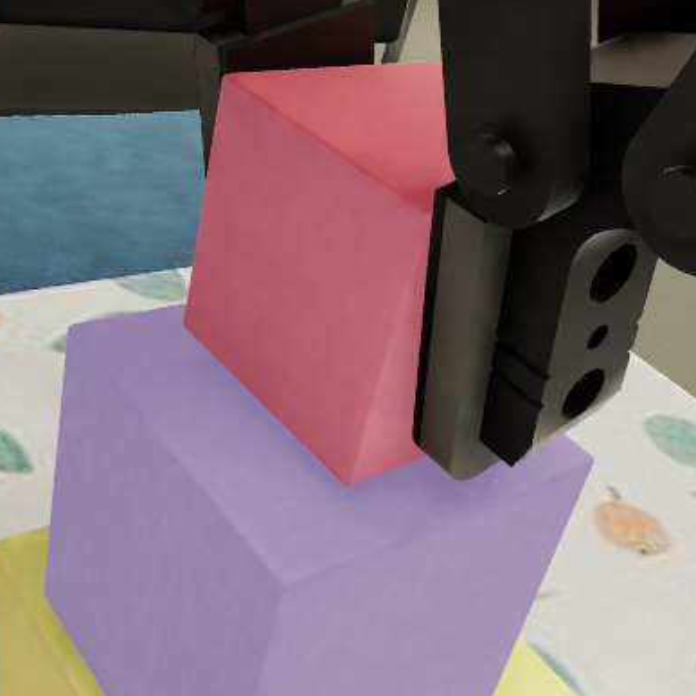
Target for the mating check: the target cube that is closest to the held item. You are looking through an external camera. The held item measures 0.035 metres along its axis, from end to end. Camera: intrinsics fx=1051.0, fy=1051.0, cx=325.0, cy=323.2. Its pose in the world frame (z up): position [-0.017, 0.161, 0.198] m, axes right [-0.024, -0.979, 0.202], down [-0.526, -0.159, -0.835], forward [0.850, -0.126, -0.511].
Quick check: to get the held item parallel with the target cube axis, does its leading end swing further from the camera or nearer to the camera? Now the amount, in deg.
0°

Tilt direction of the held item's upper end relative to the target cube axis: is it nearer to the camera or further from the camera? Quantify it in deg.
0°

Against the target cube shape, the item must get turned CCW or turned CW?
CW

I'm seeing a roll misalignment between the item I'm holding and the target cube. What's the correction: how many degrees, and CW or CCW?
2° CW

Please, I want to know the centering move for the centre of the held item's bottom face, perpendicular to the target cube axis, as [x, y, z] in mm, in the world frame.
[-2.2, 3.9, 0.0]

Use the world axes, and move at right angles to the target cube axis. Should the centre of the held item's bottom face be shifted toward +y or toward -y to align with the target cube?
+y

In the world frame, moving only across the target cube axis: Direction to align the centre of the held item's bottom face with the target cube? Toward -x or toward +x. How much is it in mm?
-x, 2.2 mm

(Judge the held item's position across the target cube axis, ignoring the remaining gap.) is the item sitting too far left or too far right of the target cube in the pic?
too far right

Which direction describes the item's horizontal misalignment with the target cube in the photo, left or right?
Right

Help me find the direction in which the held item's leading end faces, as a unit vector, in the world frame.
[0.01, 0.00, -1.00]

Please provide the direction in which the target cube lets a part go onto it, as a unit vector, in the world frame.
[0.00, 0.00, -1.00]

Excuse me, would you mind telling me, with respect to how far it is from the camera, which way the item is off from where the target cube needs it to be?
Too far from the camera

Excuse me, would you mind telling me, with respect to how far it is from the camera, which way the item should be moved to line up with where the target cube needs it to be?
Nearer the camera
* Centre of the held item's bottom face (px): (363, 369)
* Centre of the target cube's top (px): (330, 390)
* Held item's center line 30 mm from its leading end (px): (421, 159)
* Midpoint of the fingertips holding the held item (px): (387, 304)
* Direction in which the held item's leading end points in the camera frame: [-0.20, 0.83, 0.52]
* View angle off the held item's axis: 57°
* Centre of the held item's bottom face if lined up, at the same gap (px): (334, 374)
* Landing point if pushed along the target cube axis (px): (359, 385)
